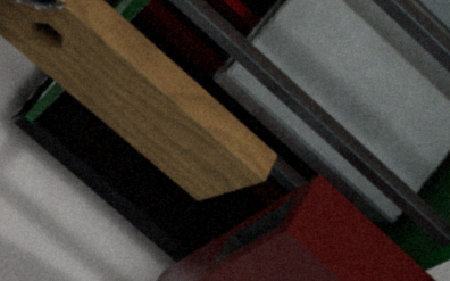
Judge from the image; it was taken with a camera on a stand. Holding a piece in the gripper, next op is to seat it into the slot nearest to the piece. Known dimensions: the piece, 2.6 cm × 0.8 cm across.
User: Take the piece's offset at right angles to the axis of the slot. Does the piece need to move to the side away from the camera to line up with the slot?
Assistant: Yes
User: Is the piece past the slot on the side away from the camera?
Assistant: No
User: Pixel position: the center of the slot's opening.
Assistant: (253, 231)
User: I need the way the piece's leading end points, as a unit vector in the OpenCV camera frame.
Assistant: [0.72, 0.61, 0.34]
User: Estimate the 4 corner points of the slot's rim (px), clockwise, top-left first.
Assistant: (231, 236), (294, 197), (278, 226), (214, 263)
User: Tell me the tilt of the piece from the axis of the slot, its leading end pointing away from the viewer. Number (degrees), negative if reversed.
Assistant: +12.1
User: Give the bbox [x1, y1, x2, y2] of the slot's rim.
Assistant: [214, 197, 294, 263]
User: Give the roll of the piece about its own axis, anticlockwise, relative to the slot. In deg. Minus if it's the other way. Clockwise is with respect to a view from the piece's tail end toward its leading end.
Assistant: -6.1
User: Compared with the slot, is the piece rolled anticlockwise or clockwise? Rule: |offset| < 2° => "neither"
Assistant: clockwise
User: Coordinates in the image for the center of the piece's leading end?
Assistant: (237, 179)
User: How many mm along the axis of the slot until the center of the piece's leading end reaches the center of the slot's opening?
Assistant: 13.7 mm
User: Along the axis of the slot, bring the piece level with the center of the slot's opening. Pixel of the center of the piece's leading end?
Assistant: (280, 218)
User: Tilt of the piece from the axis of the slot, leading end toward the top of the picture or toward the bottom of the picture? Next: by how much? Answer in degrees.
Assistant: up, 1.3°
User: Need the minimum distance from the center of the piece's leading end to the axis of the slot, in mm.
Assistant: 12.6 mm
